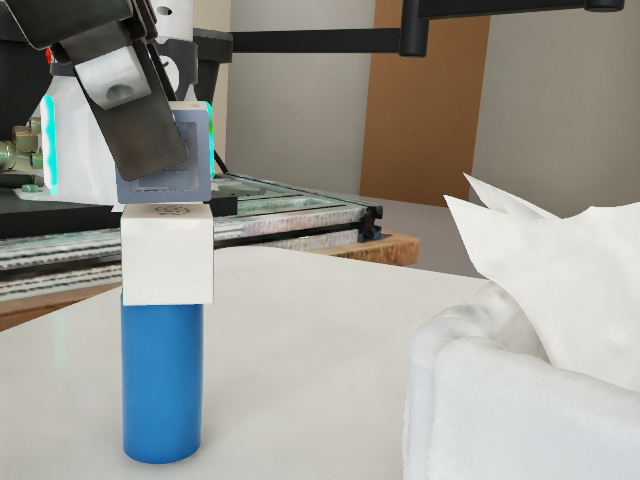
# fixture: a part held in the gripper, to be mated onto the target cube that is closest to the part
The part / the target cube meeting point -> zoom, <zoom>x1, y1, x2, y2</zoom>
<zoom>80, 90, 260, 270</zoom>
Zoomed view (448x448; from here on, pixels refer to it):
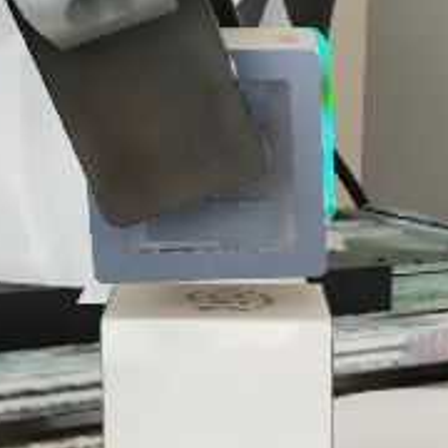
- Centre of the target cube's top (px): [219, 298]
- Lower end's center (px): [215, 255]
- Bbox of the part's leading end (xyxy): [94, 229, 327, 284]
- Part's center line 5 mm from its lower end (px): [213, 220]
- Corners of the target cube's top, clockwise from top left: [114, 278], [323, 282], [334, 321], [97, 317]
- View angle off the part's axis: 77°
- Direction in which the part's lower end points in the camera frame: [-0.02, 0.96, 0.29]
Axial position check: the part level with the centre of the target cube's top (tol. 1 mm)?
No
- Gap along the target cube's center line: 5.6 mm
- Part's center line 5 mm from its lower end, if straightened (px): [215, 220]
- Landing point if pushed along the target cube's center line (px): [215, 294]
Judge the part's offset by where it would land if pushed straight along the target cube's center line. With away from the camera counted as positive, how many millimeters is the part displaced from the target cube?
3.2 mm
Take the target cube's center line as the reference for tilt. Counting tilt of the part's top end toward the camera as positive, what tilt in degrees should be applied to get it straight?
-4°
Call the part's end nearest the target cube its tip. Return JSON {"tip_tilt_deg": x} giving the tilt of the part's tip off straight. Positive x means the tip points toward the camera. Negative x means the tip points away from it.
{"tip_tilt_deg": -4}
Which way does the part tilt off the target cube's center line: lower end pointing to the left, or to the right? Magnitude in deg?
Right, 3°
